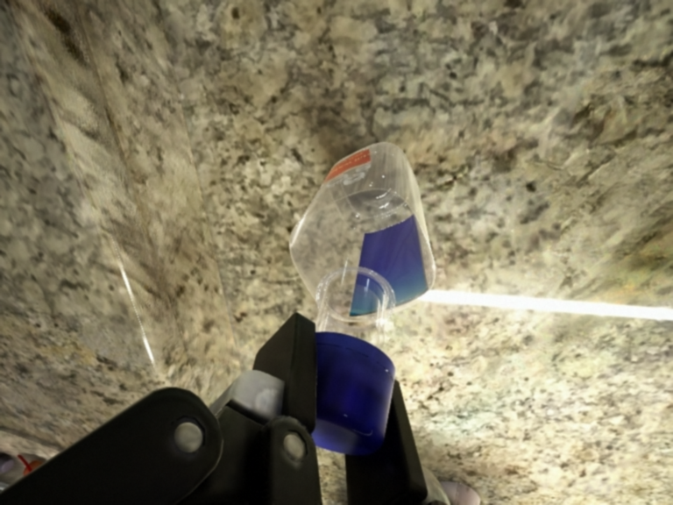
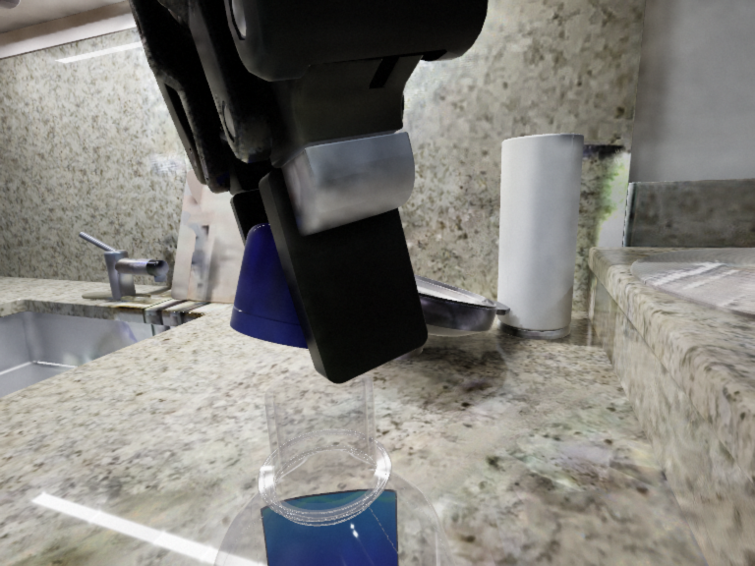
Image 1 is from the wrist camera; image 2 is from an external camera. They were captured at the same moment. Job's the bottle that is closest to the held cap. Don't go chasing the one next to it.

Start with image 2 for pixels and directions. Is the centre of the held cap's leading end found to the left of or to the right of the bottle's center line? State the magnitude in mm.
left, 2 mm
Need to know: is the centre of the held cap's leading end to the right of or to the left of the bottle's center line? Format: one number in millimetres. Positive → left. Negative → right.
2
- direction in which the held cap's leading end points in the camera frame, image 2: [-0.18, 0.98, 0.00]
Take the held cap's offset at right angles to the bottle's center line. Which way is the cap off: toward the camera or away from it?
Toward the camera, 3 mm.
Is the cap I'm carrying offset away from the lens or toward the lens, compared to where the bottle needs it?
It's offset toward the lens.
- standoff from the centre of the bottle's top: 15 mm
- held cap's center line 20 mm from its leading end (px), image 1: [326, 428]
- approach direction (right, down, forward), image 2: [0.04, 0.97, 0.22]
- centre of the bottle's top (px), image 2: [319, 389]
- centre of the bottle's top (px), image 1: [348, 336]
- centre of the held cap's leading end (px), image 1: [345, 360]
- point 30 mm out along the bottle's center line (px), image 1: [335, 412]
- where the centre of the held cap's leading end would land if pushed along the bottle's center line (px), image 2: [309, 396]
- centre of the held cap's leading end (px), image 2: [304, 335]
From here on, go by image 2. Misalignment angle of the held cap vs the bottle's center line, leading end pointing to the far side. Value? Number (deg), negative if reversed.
-10.3
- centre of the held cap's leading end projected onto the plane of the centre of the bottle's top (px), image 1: [350, 328]
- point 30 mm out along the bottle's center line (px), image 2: [310, 263]
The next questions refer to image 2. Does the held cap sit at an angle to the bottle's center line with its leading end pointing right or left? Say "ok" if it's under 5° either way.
left
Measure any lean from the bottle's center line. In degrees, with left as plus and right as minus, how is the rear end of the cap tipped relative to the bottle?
-14.5°
